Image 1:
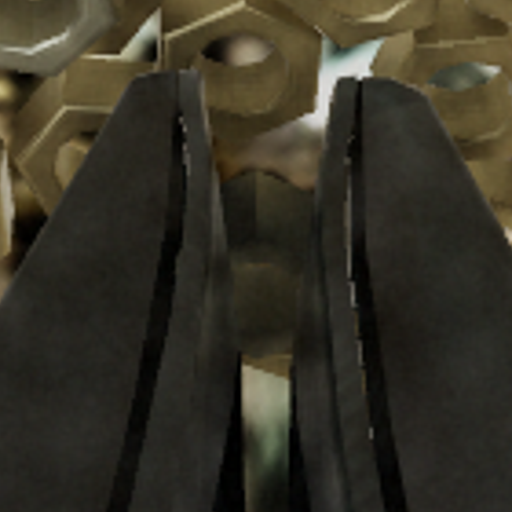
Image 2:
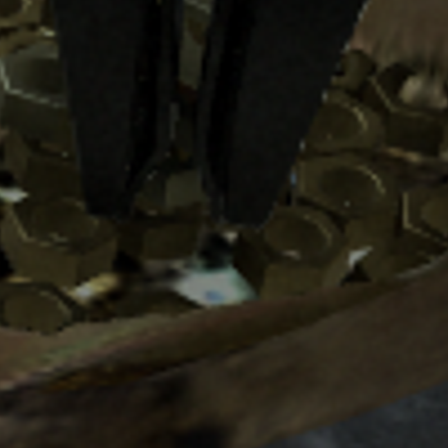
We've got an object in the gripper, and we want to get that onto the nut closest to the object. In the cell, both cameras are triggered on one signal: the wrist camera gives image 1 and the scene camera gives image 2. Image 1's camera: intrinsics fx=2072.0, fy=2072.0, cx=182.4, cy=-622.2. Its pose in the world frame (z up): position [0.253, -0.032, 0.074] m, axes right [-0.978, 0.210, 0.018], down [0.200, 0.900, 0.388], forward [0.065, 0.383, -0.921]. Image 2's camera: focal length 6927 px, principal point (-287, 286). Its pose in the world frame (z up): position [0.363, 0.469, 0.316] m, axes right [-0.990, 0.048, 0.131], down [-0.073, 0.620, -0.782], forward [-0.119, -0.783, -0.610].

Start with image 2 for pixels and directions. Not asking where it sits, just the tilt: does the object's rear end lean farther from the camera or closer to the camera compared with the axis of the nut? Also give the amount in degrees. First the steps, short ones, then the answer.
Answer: Leading end at (169, 171)
10 mm back along its center line: (183, 77)
If it were straight, that would be at (192, 68)
The difference has a component of 9.7 px closer to the camera
At about 7.5 px/mm, that's 9.7 / 7.5 = 1.3 mm
Its rear end leans asin(1.3 / 10) = 7° that way, so its leading end points farther from the camera
Final answer: closer, 7°

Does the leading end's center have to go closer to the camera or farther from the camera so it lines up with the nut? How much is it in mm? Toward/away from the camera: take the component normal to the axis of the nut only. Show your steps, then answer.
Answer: Image 2: leading end at (169, 171), nut at (156, 193)
Image 1: leading end at (257, 231), nut at (240, 77)
Let g be the gap along the axis, d the offset away from image 2's camera, and s the offset to the right in image 2
s ≈ 0.7 mm
In image 2 it looks 1.9 mm out along the axis: 0.81 g + 0.59 d = 1.9
In image 1 it looks 6.9 mm out along the axis: 0.66 g - 0.75 d + 0.06 s = 6.9
Solving: g = 5.5 mm, d = -4.3 mm
Final answer: farther, 4.3 mm

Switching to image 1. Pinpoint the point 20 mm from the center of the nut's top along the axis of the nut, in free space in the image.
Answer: (261, 425)

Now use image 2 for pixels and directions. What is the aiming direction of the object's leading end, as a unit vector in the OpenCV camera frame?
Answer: [-0.06, 0.71, 0.70]

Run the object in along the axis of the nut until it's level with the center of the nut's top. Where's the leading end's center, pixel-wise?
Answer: (157, 227)

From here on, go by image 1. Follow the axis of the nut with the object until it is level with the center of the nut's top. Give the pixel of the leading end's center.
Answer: (251, 146)

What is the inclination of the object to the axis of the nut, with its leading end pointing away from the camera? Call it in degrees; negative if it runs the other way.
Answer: -7
